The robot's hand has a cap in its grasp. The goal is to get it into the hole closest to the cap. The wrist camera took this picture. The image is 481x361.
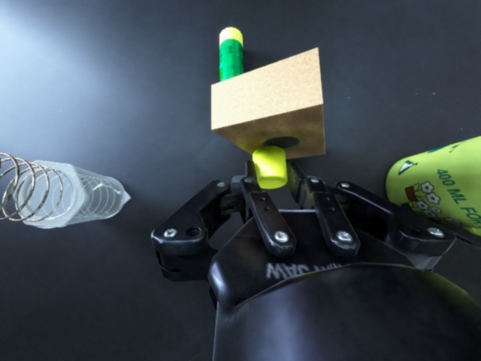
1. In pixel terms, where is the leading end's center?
[268, 155]

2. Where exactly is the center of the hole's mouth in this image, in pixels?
[280, 143]

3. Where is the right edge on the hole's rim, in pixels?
[299, 141]

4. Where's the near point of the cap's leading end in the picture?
[267, 145]

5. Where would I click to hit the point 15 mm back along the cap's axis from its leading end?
[269, 168]

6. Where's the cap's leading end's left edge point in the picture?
[252, 156]

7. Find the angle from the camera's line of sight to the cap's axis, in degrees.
58

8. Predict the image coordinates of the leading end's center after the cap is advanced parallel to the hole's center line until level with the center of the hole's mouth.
[268, 149]

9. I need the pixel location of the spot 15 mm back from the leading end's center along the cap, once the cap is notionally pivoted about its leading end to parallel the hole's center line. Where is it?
[269, 170]

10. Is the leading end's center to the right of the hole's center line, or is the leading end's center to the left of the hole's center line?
Left

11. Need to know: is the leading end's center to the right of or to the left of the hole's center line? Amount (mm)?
11.6 mm left

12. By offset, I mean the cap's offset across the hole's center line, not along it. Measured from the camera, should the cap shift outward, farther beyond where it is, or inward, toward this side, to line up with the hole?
Inward

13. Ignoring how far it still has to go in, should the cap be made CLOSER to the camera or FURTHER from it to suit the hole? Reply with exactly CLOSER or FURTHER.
CLOSER

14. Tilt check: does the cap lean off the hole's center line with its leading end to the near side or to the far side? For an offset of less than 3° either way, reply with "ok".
Far side

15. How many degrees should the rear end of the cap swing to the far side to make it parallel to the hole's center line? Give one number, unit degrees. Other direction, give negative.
17
